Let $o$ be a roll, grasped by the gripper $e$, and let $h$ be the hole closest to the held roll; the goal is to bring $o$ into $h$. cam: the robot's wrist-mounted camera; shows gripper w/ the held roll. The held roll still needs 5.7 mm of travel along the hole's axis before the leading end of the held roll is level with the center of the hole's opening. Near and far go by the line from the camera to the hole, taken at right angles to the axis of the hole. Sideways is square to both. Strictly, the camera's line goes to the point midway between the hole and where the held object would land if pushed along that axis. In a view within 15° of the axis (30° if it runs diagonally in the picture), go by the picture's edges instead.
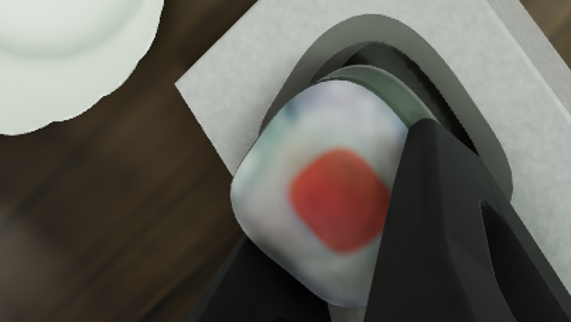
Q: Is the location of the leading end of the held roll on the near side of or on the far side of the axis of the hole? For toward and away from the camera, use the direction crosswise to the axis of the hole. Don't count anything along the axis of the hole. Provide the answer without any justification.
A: Near side

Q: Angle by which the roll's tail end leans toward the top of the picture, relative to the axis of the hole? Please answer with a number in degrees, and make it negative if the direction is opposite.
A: -8.3

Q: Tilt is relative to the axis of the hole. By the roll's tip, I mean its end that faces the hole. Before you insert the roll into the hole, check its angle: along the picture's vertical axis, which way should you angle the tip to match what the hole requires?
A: Down

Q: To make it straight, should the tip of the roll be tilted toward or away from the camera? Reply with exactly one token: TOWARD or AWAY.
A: TOWARD

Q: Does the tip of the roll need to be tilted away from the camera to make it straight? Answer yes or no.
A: no

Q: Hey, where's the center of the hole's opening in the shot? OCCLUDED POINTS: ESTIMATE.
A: (372, 157)

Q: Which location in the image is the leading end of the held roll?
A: (367, 172)

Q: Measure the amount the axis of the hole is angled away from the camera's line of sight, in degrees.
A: 29.8°

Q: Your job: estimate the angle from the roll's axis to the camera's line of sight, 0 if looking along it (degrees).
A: 26.4°

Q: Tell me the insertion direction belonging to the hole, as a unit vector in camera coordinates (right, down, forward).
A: [0.42, -0.14, 0.90]

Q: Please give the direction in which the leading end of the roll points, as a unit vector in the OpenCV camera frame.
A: [0.27, -0.21, 0.94]

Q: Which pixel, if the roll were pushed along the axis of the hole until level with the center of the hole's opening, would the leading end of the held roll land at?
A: (381, 164)

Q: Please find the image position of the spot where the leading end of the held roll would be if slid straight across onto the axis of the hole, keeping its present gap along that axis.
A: (358, 164)
